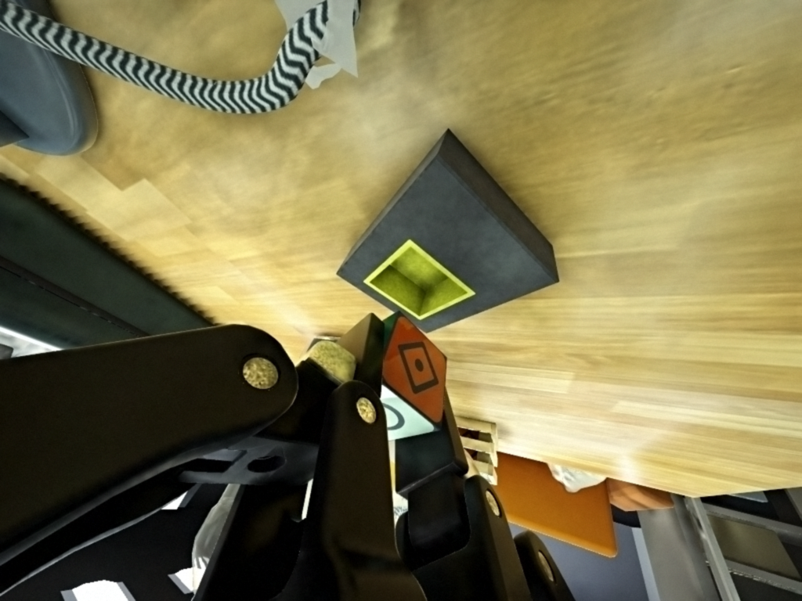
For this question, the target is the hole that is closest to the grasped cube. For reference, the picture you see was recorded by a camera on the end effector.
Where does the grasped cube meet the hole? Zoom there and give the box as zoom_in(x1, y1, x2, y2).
zoom_in(270, 160, 520, 410)
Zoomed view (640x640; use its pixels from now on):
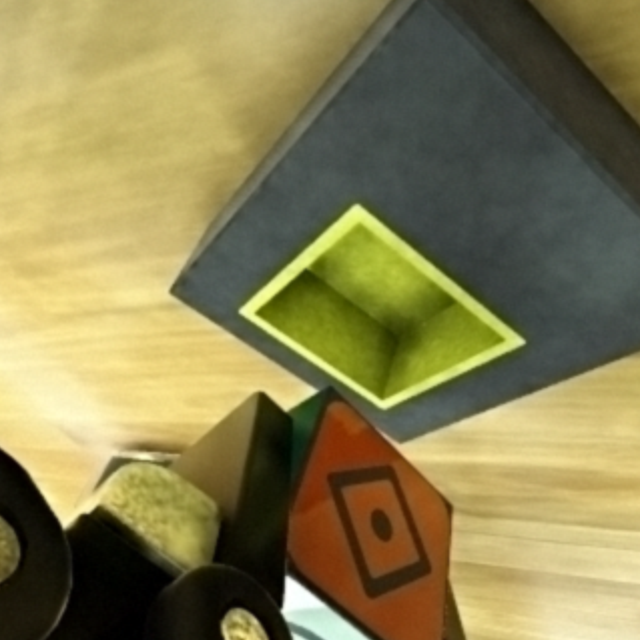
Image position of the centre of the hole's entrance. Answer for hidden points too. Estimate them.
x=372, y=326
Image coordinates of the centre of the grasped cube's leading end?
x=326, y=481
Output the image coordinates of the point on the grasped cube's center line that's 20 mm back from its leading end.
x=294, y=589
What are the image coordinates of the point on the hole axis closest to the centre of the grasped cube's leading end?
x=334, y=452
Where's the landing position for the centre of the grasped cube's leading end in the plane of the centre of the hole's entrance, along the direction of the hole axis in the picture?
x=363, y=360
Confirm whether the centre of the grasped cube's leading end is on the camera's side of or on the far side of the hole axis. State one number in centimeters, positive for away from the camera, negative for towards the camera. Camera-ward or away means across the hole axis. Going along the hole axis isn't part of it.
1.0
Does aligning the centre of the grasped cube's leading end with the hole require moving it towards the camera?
Yes
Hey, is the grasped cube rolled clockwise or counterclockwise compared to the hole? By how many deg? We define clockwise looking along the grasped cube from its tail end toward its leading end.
Clockwise, 6°
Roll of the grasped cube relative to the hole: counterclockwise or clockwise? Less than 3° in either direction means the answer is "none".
Clockwise
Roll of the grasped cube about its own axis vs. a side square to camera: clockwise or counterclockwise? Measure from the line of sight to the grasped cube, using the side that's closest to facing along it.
Clockwise
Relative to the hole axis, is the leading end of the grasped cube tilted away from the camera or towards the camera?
Away
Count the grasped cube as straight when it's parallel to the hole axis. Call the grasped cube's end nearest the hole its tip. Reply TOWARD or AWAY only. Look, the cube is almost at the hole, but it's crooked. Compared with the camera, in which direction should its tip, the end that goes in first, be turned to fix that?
TOWARD
